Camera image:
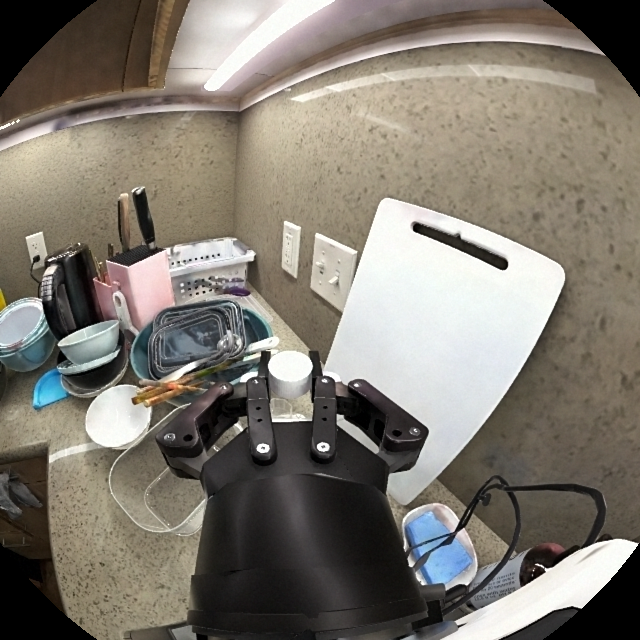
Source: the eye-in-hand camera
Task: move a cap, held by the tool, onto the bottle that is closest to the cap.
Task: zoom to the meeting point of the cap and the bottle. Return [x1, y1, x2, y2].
[230, 350, 340, 460]
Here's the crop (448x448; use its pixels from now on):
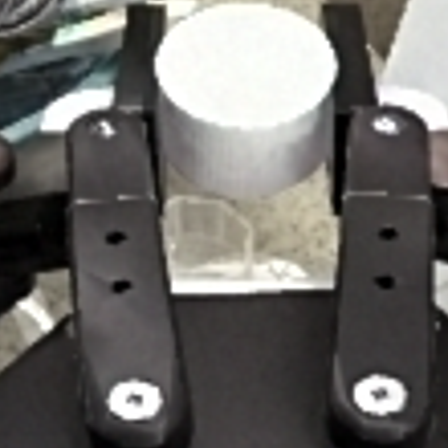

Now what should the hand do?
Shift the cap 9 mm left and 2 mm away from the camera. Then push it straight on.

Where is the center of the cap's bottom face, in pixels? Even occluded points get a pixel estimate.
(245, 130)

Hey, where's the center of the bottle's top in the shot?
(194, 241)

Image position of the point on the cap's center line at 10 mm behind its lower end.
(245, 90)

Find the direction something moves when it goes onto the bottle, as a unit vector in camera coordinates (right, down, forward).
[-0.10, 0.84, 0.53]

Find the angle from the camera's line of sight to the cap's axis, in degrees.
42.7°

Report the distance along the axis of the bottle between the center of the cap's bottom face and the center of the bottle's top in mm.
35 mm

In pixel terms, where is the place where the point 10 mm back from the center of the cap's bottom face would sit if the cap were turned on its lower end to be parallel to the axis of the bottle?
(247, 89)

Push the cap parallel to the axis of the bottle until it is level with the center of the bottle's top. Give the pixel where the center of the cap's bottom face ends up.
(240, 251)

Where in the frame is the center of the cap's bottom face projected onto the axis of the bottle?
(193, 119)
